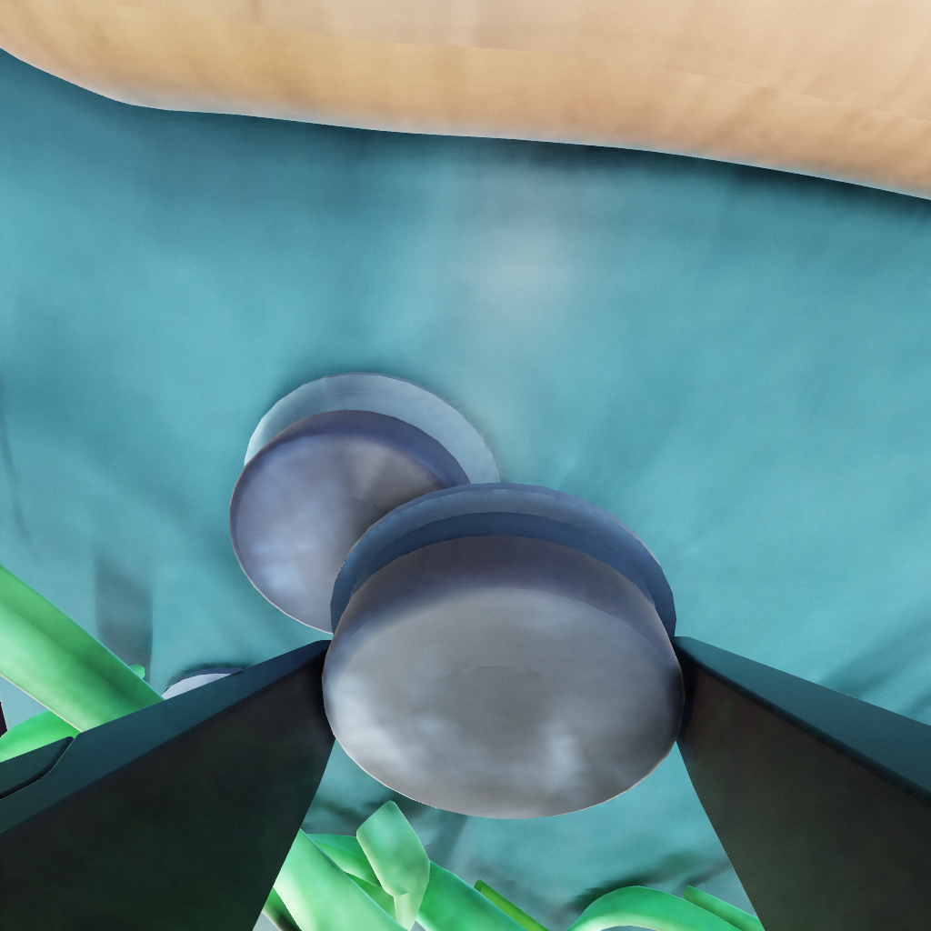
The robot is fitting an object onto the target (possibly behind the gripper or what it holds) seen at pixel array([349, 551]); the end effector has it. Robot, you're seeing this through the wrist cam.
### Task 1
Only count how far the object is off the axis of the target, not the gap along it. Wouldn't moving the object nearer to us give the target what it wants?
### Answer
Yes
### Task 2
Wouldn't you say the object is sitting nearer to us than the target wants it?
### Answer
No
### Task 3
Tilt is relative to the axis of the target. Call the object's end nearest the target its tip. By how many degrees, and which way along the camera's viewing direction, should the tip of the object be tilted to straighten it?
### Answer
2° away from the camera
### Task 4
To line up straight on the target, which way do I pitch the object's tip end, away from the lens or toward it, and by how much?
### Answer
Away from the lens, 2°
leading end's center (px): [498, 623]
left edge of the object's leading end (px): [335, 591]
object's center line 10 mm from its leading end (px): [498, 673]
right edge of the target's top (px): [471, 575]
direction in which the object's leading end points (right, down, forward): [0.07, -0.46, 0.89]
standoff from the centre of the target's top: 8.7 mm
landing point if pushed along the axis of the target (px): [497, 589]
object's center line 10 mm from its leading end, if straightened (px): [499, 672]
